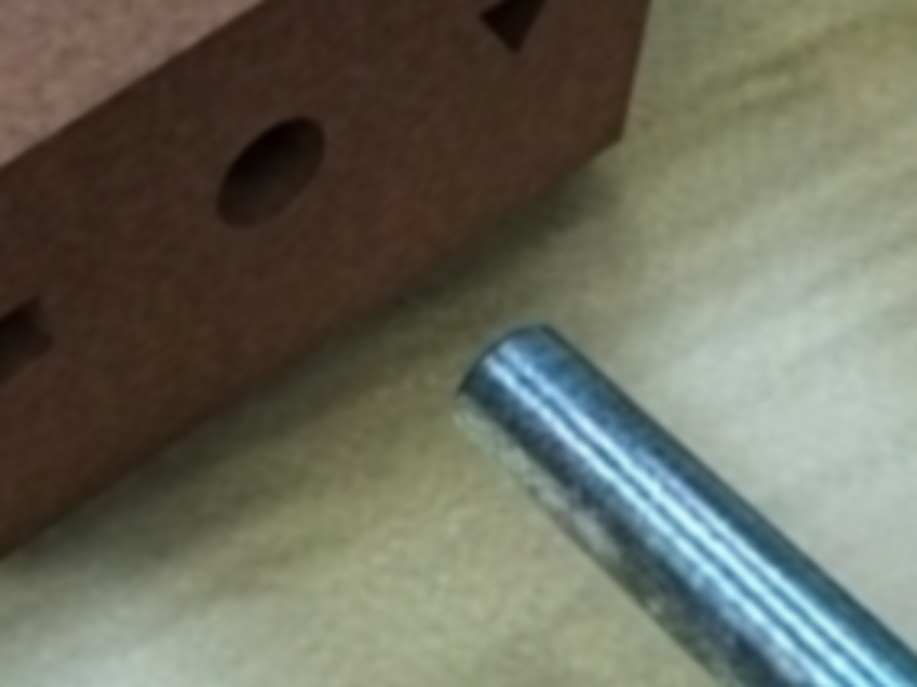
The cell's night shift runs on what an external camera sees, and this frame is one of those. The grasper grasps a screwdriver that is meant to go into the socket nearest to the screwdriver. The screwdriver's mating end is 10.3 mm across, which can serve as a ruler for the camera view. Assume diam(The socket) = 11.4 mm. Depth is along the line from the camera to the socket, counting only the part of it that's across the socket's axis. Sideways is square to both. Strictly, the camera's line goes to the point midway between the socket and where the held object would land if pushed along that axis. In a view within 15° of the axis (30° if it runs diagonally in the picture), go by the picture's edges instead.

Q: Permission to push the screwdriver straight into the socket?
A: No. Tilt the screwdriver's tail end 3° to the left and 4° further from the camera, pivoting on its leading end. Shift the screwdriver 2.2 mm to the left and 2.2 mm further from the camera. Then slide it straight in.
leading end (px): x=500, y=375
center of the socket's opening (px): x=271, y=174
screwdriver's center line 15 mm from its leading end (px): x=639, y=505
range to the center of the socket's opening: 13.9 cm
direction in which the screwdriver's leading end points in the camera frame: [-0.57, -0.68, 0.47]
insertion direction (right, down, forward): [-0.57, -0.72, 0.39]
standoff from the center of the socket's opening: 28.2 mm
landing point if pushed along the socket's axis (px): x=280, y=145
